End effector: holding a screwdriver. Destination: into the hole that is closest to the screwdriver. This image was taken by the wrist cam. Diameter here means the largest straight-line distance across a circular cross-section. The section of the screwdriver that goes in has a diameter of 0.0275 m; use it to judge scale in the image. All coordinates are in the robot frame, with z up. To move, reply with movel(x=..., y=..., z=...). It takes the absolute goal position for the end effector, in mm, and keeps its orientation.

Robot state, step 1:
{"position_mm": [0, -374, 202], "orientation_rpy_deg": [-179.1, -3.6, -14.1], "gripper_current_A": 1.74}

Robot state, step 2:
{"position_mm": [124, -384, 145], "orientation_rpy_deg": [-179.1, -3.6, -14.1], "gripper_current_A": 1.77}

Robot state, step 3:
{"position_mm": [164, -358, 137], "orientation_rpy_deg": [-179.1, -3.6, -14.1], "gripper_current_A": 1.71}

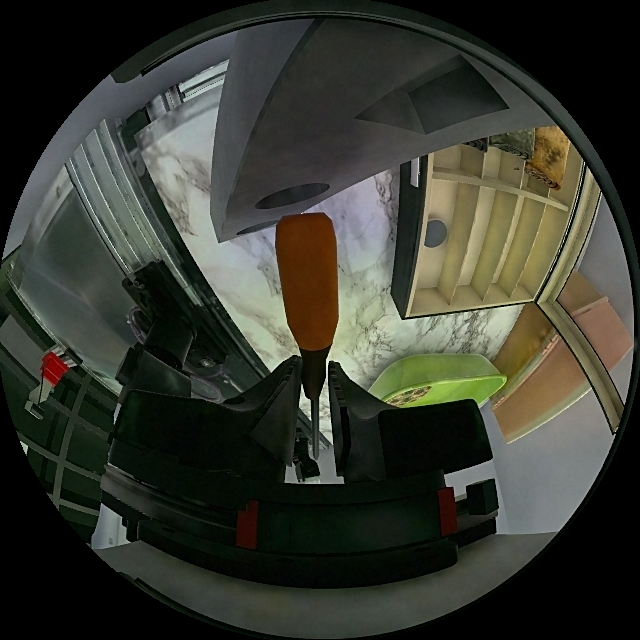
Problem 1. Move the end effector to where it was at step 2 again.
movel(x=124, y=-384, z=145)
